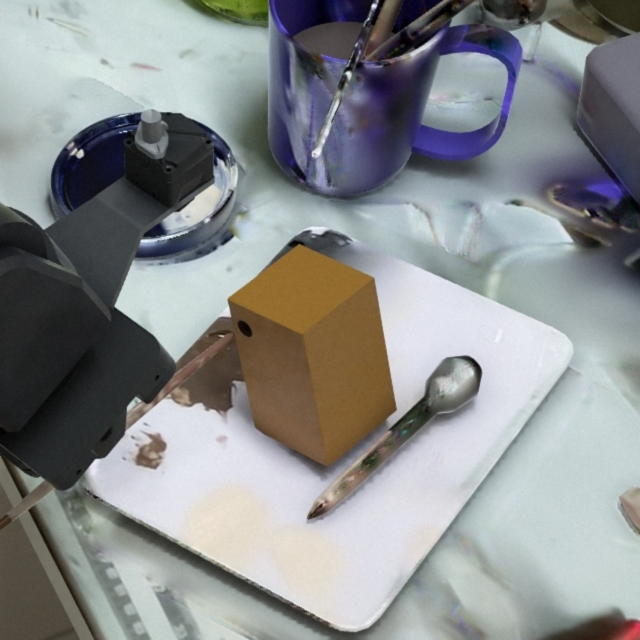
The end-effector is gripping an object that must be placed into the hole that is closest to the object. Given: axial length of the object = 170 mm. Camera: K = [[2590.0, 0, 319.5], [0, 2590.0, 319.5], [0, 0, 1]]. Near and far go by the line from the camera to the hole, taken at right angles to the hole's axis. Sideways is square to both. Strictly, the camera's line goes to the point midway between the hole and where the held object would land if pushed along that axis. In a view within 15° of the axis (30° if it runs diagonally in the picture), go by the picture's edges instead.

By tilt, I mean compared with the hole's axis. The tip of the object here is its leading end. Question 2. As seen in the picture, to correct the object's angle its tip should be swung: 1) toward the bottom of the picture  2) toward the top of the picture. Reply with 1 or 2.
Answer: 1

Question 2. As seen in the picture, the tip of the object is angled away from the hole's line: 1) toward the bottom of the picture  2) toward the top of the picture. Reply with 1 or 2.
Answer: 2

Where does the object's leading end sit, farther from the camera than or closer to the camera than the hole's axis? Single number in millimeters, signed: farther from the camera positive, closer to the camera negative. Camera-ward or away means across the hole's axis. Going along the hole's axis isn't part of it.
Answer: 4.9

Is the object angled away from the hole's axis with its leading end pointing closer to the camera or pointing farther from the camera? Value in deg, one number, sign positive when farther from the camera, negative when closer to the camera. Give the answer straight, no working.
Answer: -2.9

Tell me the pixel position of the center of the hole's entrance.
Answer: (244, 328)

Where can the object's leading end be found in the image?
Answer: (232, 334)

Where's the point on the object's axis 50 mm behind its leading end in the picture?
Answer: (147, 403)

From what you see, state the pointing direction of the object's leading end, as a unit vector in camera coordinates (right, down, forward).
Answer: [0.68, -0.57, 0.47]

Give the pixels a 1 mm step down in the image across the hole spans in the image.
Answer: 2.4

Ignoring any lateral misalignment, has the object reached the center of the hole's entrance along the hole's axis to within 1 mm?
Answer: No

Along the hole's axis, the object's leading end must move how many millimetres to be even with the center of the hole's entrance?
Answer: 3.7 mm

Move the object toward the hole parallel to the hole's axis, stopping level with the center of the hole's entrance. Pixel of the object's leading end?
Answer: (238, 329)
